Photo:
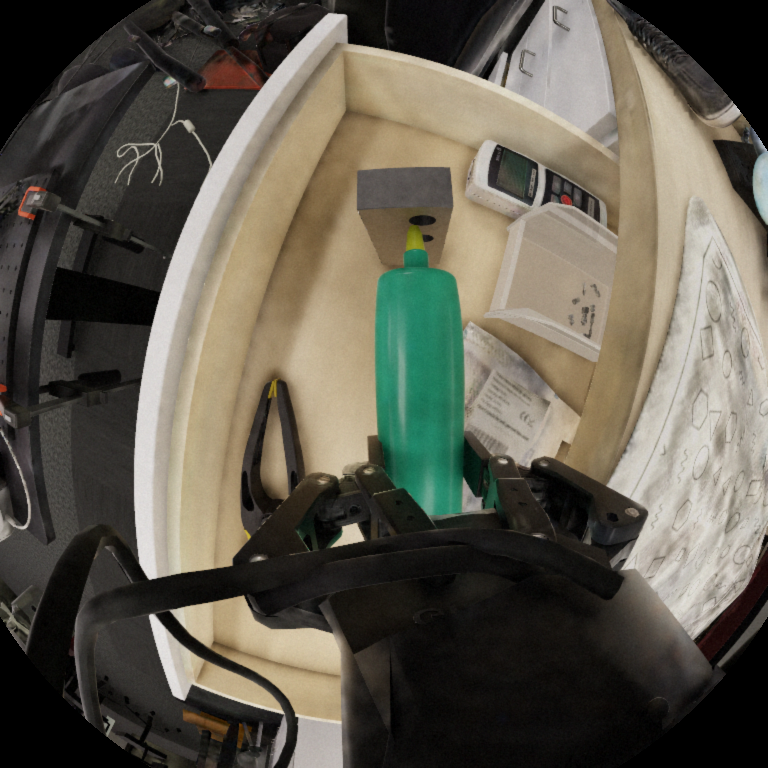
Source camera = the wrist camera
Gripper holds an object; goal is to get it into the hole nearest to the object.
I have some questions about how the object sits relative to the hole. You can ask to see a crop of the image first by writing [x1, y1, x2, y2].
[350, 190, 470, 310]
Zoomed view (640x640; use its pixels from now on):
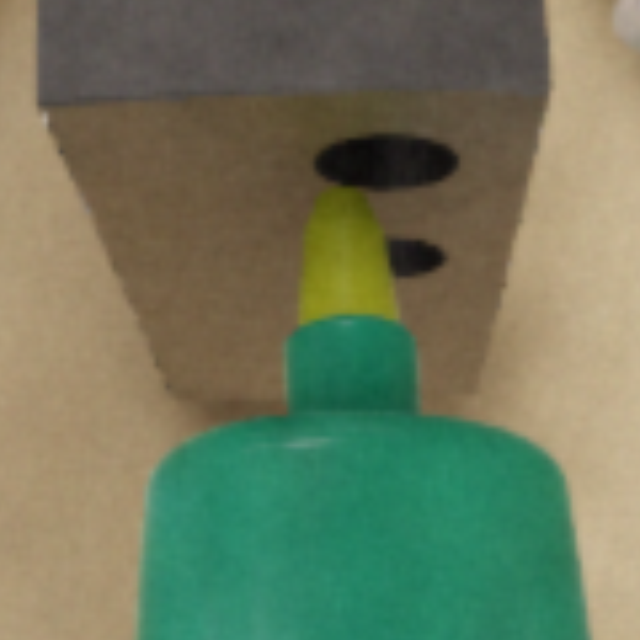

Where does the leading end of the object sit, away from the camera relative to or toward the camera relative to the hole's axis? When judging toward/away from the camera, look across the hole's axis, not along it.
Away

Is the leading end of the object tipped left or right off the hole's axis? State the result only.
Left

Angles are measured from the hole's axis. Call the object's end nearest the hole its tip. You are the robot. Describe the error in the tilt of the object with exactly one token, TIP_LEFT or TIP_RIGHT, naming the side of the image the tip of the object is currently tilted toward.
TIP_LEFT

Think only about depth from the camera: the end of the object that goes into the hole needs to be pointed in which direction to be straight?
Toward the camera

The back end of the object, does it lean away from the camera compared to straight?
No
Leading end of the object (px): [341, 195]
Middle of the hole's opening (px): [386, 163]
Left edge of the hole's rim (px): [313, 164]
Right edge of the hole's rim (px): [459, 163]
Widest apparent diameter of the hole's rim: 146 px
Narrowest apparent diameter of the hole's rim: 56 px
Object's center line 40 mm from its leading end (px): [360, 552]
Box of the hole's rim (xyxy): [313, 134, 459, 190]
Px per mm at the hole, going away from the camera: 3.7
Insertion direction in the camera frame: [-0.01, -0.99, -0.11]
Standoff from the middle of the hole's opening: 2.8 mm
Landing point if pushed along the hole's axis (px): [340, 172]
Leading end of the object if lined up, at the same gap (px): [387, 187]
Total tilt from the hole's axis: 5.3°
